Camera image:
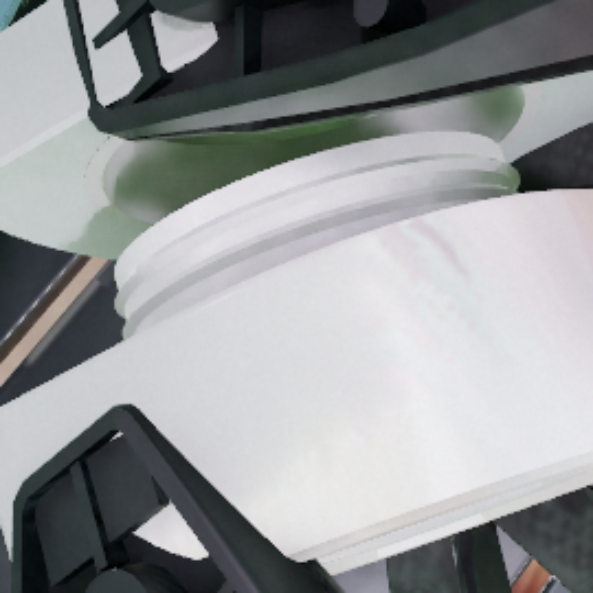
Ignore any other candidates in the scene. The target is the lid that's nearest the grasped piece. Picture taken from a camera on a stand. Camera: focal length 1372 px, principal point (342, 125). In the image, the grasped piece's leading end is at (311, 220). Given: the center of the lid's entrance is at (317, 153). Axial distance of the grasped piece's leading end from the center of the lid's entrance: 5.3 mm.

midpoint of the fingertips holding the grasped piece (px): (298, 443)
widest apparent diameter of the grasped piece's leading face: 404 px
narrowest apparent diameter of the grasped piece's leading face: 110 px
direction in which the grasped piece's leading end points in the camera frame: [-0.31, -0.89, 0.32]
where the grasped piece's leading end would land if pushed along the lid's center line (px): (299, 165)
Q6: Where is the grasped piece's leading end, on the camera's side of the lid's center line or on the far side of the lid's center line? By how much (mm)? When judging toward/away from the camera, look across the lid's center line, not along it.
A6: 1.8 mm to the far side
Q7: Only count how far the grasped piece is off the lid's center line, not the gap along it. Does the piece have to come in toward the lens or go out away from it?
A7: in
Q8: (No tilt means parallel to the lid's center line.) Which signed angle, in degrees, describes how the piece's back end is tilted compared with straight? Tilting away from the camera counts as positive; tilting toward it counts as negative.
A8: +3°
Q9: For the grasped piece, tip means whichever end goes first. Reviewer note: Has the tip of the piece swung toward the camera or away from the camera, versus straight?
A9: The tip has swung 3° toward the camera.
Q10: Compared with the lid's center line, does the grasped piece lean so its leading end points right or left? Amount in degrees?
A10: 6° left
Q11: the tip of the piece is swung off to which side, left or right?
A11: left
